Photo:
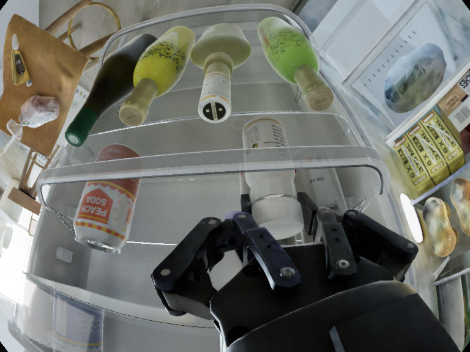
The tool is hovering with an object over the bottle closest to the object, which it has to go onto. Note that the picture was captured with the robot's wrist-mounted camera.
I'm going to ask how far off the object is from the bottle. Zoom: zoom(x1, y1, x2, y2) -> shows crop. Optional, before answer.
zoom(220, 160, 320, 260)
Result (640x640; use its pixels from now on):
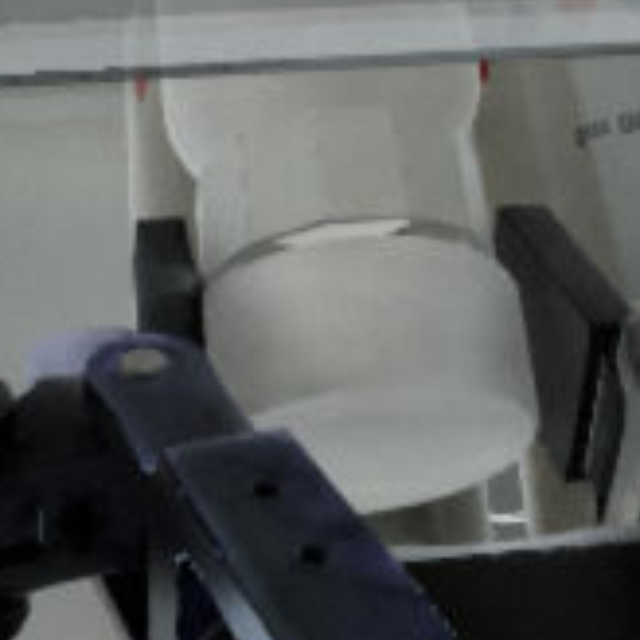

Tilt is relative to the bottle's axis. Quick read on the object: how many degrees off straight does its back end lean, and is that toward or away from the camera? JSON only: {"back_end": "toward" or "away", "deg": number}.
{"back_end": "toward", "deg": 5}

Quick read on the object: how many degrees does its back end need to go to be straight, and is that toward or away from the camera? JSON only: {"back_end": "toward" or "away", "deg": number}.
{"back_end": "away", "deg": 5}

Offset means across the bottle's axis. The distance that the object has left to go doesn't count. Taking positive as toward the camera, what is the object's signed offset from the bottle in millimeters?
-3.9 mm

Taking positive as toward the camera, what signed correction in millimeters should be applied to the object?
+3.9 mm

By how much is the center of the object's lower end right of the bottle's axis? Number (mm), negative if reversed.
-0.4

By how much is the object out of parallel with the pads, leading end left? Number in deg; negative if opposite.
-1

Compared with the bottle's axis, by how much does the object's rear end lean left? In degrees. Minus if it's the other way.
0

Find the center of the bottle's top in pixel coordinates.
(348, 287)

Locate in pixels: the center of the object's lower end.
(350, 324)

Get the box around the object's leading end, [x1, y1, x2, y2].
[180, 233, 518, 396]

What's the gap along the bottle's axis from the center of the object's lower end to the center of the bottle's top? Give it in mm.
3.4 mm

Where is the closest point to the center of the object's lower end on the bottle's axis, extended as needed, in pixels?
(351, 312)

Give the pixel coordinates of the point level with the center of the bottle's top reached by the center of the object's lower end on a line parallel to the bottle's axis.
(347, 300)
